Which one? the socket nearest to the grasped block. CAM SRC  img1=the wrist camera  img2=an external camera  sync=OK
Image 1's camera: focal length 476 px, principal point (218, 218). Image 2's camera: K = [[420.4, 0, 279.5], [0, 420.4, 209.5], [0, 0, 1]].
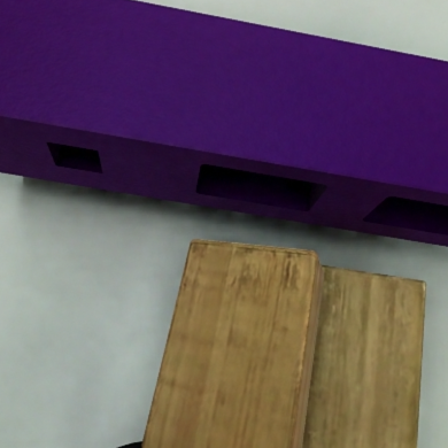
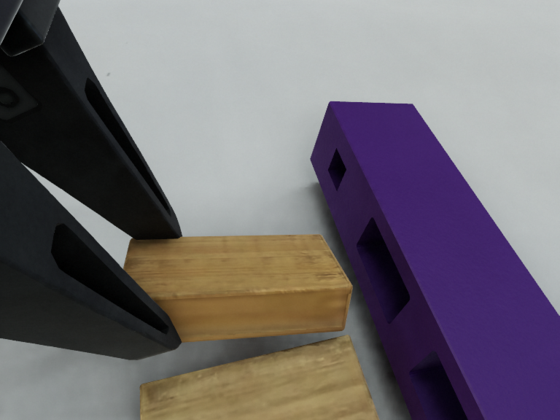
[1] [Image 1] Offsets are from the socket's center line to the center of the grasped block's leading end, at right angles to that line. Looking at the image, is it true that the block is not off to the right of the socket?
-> No
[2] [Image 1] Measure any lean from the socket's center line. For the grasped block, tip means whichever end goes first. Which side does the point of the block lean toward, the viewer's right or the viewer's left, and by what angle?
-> The viewer's right, 5°
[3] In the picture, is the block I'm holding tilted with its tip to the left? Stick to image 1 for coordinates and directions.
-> No
